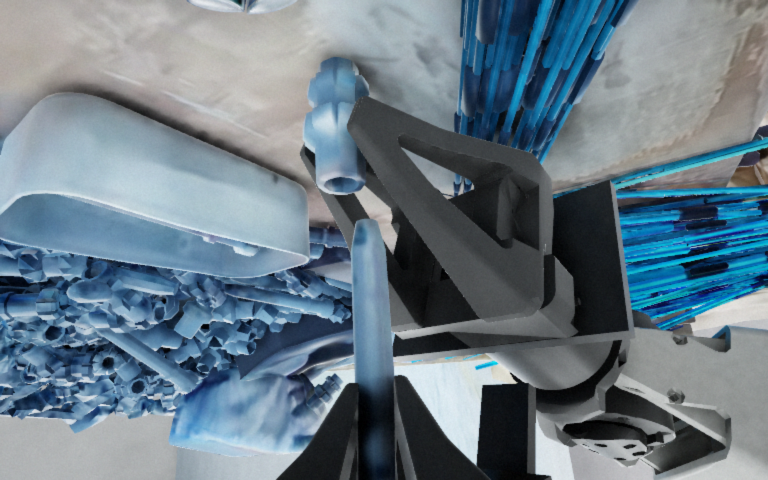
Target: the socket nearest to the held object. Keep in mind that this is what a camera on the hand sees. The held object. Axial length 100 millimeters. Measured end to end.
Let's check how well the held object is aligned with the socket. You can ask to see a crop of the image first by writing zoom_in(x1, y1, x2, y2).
zoom_in(280, 140, 480, 340)
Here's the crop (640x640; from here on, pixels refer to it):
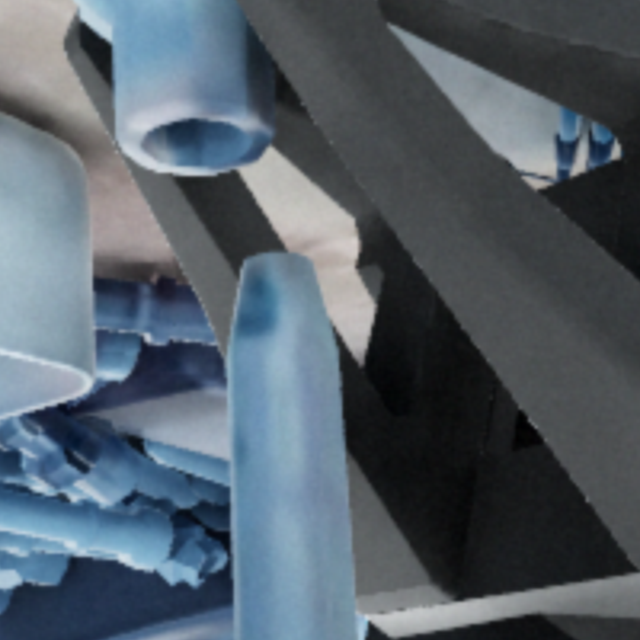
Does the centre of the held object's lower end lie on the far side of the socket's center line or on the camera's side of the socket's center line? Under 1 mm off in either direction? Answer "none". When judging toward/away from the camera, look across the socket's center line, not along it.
Far side
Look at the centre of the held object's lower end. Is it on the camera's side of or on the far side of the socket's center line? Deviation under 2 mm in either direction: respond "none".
Far side
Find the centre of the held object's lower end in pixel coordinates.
(277, 264)
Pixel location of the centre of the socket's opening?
(196, 143)
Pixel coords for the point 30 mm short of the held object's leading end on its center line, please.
(294, 584)
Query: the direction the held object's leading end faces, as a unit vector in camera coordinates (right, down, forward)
[-0.06, -0.94, 0.32]
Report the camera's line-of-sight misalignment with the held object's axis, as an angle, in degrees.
69°
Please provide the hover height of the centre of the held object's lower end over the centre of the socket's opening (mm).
12 mm
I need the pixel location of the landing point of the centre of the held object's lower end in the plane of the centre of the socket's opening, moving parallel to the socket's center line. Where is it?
(270, 152)
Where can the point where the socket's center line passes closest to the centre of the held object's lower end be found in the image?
(201, 258)
